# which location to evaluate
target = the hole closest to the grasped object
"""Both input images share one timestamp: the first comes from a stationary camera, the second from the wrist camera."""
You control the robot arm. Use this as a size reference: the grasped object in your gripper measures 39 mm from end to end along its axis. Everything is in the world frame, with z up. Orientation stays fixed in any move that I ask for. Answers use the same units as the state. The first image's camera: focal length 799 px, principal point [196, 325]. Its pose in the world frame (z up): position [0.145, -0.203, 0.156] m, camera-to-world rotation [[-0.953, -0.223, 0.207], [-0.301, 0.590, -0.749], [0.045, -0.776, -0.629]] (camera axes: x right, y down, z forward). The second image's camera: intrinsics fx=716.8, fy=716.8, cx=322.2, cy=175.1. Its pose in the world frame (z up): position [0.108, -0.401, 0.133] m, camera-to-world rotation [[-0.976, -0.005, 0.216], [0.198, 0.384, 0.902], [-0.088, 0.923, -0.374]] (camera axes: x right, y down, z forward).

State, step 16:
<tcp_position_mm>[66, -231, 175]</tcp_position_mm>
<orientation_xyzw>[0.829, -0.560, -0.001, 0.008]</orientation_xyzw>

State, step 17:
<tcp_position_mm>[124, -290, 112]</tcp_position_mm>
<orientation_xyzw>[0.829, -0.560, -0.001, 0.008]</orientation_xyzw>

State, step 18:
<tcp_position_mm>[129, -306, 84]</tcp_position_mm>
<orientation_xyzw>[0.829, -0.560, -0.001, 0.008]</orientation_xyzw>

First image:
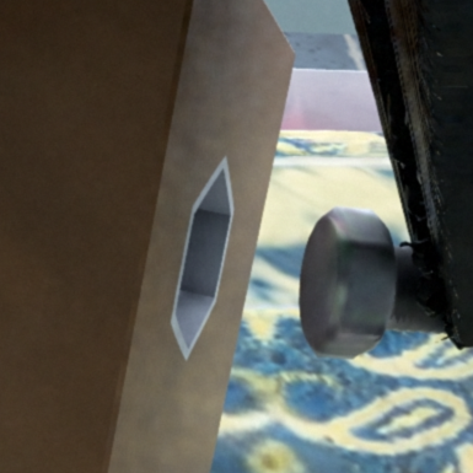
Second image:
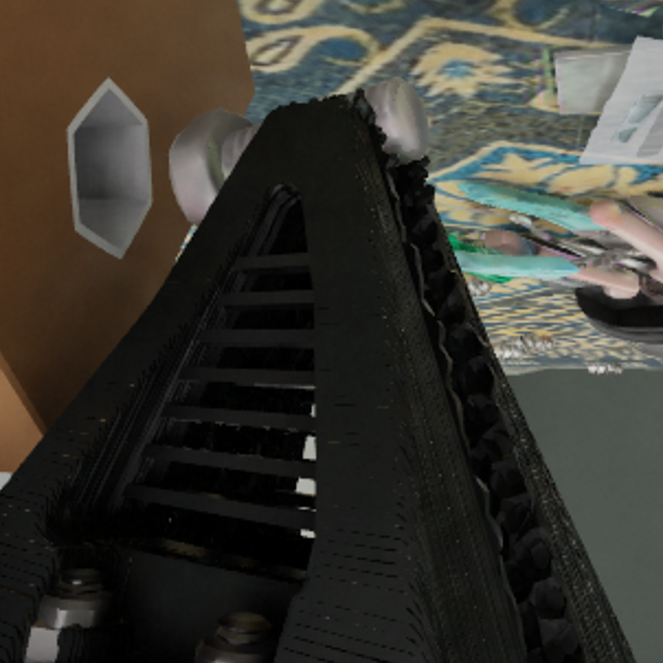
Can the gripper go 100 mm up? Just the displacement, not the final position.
[0, 0, 100]

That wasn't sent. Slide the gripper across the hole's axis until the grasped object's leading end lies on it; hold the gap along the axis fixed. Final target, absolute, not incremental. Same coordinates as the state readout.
[129, -307, 83]
